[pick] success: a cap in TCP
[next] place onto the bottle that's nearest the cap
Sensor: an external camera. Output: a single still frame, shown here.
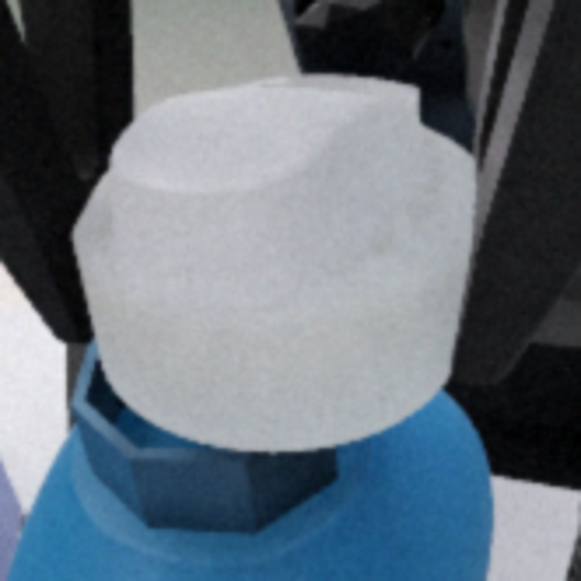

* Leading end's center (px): (266, 326)
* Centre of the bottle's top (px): (199, 367)
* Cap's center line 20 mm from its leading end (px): (262, 129)
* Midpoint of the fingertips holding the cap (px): (264, 323)
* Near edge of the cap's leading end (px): (290, 451)
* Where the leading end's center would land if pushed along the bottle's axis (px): (269, 359)

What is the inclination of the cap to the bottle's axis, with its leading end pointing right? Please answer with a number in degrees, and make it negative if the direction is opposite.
-4

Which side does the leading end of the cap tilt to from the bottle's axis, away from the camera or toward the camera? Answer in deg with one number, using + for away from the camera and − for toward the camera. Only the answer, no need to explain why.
1

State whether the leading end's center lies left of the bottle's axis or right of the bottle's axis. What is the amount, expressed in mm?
Right, 6.7 mm

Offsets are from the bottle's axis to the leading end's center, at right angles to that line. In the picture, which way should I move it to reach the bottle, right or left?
left
